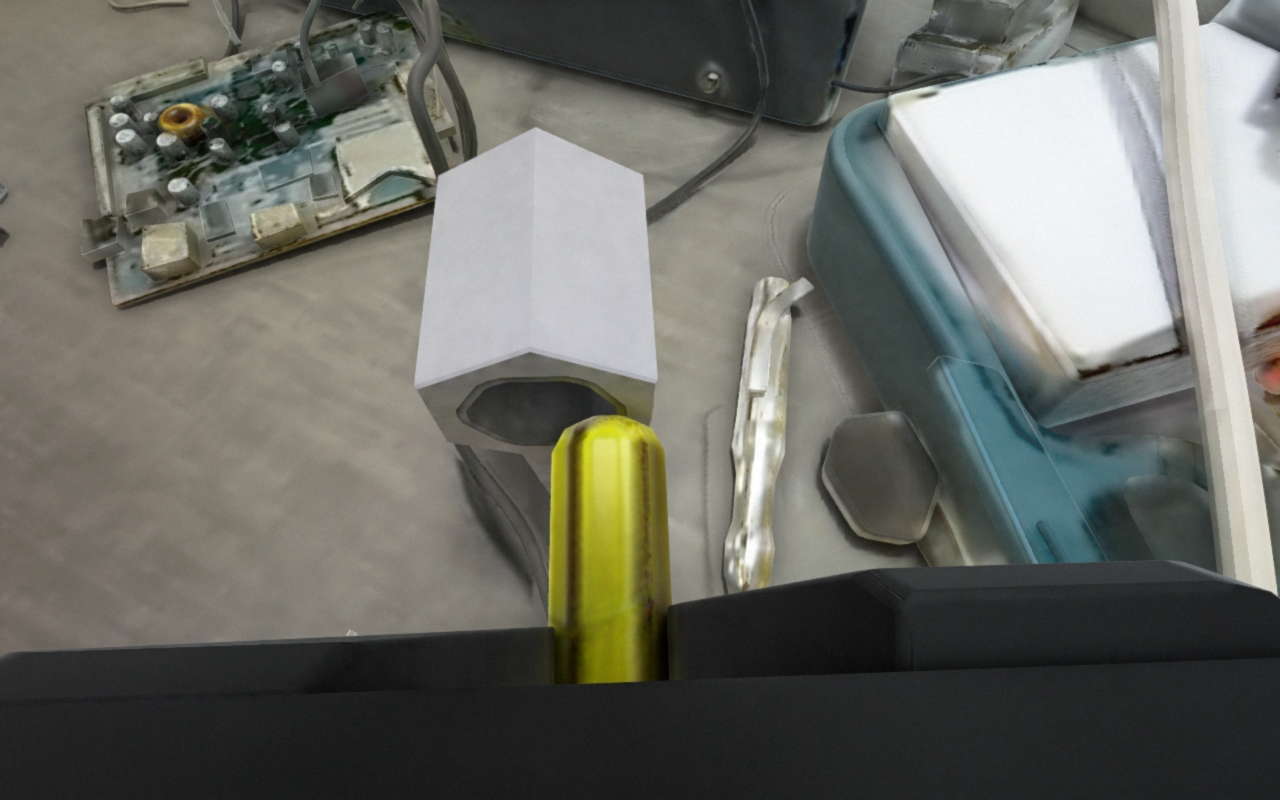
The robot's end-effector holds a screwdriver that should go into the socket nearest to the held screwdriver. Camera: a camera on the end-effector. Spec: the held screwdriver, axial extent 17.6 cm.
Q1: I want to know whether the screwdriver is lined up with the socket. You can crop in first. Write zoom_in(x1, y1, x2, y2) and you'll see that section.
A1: zoom_in(380, 270, 870, 760)
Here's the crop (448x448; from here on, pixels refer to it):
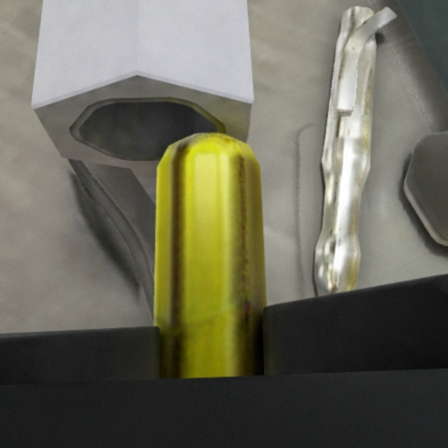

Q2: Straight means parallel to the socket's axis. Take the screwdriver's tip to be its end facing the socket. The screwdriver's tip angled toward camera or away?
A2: toward

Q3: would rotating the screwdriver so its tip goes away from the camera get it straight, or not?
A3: yes
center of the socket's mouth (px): (149, 132)
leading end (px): (207, 136)
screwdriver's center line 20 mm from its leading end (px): (210, 244)
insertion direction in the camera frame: [-0.05, -0.90, 0.44]
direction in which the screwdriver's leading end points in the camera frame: [-0.04, -0.97, 0.22]
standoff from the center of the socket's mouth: 1 mm
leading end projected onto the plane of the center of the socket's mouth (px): (207, 131)
